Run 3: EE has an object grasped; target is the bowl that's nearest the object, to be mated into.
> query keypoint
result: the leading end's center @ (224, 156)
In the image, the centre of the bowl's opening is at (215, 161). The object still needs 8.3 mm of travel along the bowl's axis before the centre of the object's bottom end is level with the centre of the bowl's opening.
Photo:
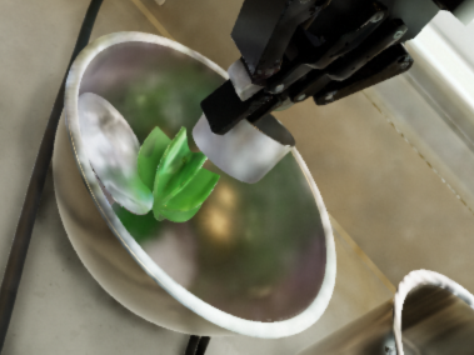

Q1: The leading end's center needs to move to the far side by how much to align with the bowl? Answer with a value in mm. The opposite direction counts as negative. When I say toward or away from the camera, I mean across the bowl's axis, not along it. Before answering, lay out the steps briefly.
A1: Leading end at (224, 156), bowl at (215, 161)
Gap along the axis ≈ 8.3 mm
Pushed straight in, it lands at (214, 164)
Its miss has a component of 2.0 px to the near side
Scale that way ≈ 0.93 px/mm
Offset = 2.0 / 0.93 = 2.2 mm
Answer: +2.2
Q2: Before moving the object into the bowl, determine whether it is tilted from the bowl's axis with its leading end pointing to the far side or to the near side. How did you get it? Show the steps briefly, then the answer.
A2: Leading end at (224, 156)
20 mm back along its center line: (245, 129)
If it were straight, that would be at (248, 136)
The difference has a component of 3.8 px to the far side
At about 0.85 px/mm, that's 3.8 / 0.85 = 4.5 mm
Its back end leans asin(4.5 / 20) = 13° that way, so its leading end points to the near side
Answer: near side
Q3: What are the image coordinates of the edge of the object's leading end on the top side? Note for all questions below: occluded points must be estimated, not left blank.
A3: (192, 129)
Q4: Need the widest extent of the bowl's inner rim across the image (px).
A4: 334 px
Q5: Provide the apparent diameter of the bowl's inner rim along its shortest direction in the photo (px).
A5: 180 px
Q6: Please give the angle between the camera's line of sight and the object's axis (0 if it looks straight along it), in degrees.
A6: 72°
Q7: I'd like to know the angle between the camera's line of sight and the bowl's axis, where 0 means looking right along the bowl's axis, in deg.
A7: 58°
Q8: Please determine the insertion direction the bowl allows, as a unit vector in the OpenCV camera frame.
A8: [-0.64, 0.62, 0.45]
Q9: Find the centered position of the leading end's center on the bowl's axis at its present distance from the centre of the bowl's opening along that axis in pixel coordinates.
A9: (224, 153)
